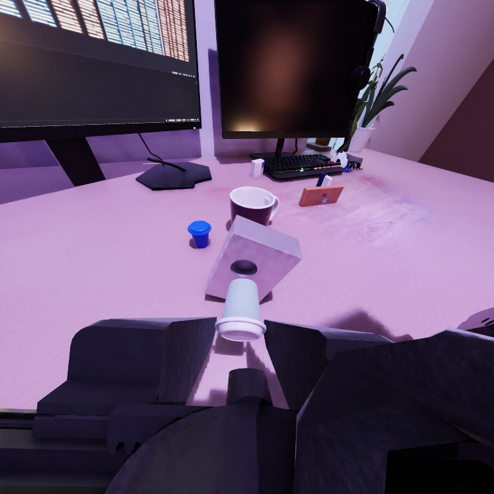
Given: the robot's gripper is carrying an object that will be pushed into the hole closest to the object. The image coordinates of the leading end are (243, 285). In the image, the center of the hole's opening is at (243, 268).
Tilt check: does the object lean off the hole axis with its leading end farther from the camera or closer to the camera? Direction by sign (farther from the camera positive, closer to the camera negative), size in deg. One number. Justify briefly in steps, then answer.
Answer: If it were straight, the object would be seen about 56° from end-on
It's seen about 60° from end-on
Its tail end leans 60 - 56 = 4° farther from the camera, so its leading end points closer to the camera
=> -4
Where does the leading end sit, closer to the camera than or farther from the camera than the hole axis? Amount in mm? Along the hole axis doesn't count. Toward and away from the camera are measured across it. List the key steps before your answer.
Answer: Leading end at (243, 285), hole at (243, 268)
Gap along the axis ≈ 22.2 mm
Pushed straight in, it lands at (244, 266)
Its miss has a component of 2.9 px closer to the camera
Scale that way ≈ 0.65 px/mm
Offset = 2.9 / 0.65 = 4.5 mm
=> closer, 4.5 mm
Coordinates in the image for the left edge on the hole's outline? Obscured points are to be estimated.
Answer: (230, 267)
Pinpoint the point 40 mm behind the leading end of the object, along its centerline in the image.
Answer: (240, 333)
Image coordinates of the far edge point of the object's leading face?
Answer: (242, 291)
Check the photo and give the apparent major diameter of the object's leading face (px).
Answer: 27 px
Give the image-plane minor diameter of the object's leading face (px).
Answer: 14 px
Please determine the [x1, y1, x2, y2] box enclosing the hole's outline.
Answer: [230, 259, 257, 277]
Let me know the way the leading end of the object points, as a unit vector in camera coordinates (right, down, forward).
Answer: [0.05, -0.72, 0.69]
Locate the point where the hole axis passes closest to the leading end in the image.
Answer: (242, 287)
